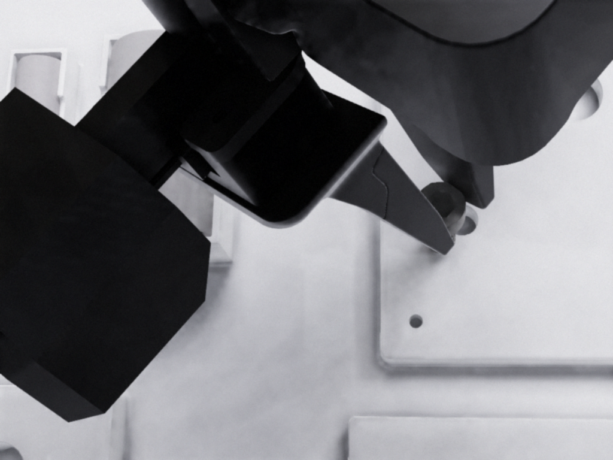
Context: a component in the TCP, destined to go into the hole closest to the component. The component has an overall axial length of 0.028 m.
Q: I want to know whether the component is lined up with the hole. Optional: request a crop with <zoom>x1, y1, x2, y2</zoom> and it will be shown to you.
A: <zoom>370, 190, 490, 310</zoom>
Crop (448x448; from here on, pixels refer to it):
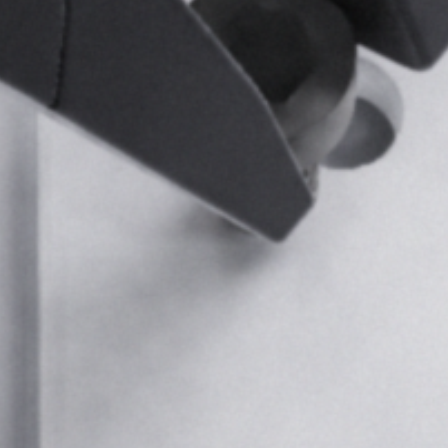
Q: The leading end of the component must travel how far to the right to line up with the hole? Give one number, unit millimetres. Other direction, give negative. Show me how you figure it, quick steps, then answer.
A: Leading end at x=263, y=186, hole at x=342, y=112
Gap along the axis ≈ 2.3 mm
Pushed straight in, it lands at x=263, y=195
Its miss has a component of 74.3 px to the left
Scale that way ≈ 13.36 px/mm
Offset = 74.3 / 13.36 = 5.6 mm
Answer: 5.6
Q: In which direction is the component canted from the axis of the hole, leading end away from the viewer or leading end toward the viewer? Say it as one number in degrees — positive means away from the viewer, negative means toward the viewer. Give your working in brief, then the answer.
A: If it were straight, the component would be seen about 17° from end-on
It's seen about 18° from end-on
Its top leans 18 - 17 = 1° away from the viewer, so its leading end points toward the viewer
Answer: -1
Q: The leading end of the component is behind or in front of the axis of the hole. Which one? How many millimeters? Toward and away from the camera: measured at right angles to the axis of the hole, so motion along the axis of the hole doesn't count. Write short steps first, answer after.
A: Leading end at x=263, y=186, hole at x=342, y=112
Gap along the axis ≈ 2.3 mm
Pushed straight in, it lands at x=263, y=195
Its miss has a component of 87.0 px toward the viewer
Scale that way ≈ 12.65 px/mm
Offset = 87.0 / 12.65 = 6.9 mm
Answer: In front, 6.9 mm
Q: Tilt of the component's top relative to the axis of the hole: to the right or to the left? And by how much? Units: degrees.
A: Left, 1°
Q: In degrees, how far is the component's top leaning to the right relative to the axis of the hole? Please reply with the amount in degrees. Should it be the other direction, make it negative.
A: -1
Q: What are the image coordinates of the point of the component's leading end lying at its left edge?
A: x=208, y=183
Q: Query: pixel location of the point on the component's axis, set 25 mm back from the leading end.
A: x=262, y=71
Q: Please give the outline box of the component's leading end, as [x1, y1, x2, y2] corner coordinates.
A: [209, 135, 318, 238]
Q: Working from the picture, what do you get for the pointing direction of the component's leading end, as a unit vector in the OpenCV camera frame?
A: [0.13, 0.33, 0.94]
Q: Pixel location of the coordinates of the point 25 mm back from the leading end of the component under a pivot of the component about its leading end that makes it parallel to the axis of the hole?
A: x=265, y=82
